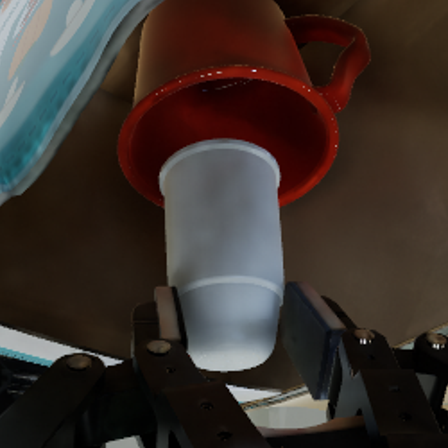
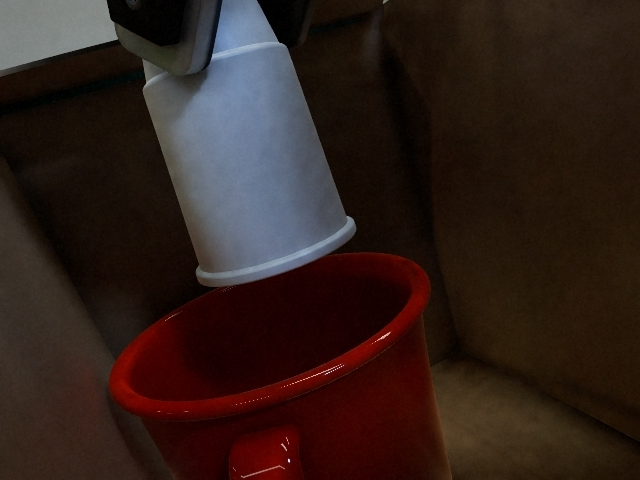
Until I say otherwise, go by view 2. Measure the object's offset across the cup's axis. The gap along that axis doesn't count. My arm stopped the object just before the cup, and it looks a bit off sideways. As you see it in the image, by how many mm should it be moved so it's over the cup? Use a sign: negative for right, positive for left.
+7.6 mm
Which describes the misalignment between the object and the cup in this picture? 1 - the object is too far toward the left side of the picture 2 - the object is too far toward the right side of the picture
2
